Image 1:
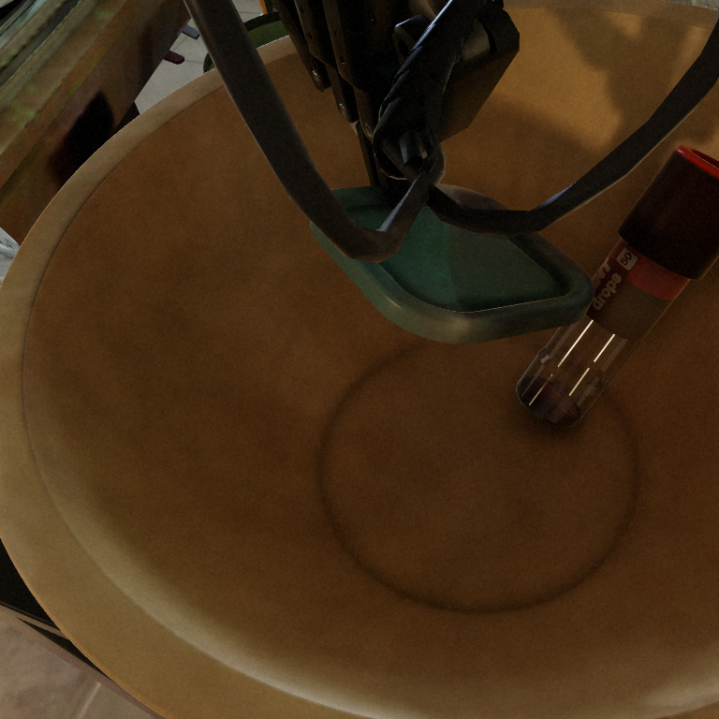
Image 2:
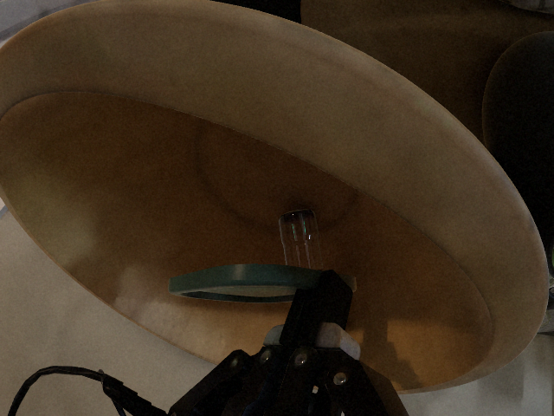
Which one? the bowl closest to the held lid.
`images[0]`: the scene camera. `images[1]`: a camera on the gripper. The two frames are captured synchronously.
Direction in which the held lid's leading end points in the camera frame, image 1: [-0.23, 0.76, 0.60]
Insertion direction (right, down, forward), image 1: [0.15, 0.62, 0.77]
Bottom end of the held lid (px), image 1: (448, 260)
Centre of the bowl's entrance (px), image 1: (471, 348)
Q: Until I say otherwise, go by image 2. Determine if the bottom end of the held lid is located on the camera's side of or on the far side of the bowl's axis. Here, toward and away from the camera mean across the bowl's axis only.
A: Camera's side
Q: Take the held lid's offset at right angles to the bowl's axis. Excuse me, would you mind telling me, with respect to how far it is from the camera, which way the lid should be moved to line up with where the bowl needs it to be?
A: Farther from the camera
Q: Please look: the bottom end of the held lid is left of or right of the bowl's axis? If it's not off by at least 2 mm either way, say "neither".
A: Right
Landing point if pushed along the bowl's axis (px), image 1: (451, 299)
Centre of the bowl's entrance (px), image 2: (237, 253)
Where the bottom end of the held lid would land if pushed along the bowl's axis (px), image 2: (272, 253)
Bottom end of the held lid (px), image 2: (261, 283)
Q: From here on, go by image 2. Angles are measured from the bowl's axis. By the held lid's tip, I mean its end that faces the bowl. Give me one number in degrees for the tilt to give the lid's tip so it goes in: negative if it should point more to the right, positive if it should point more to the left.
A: -21°
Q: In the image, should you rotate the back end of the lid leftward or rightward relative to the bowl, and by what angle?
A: Leftward, 21°
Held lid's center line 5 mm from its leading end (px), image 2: (261, 292)
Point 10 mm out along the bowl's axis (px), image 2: (232, 265)
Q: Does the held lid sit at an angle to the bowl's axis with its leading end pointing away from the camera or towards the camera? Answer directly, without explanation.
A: Towards
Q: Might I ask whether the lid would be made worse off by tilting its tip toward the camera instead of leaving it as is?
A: Yes
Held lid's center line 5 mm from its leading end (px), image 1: (452, 249)
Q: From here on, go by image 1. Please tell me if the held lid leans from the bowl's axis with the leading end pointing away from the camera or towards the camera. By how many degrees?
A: Towards, 14°
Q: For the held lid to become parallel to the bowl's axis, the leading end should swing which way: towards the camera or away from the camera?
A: Away
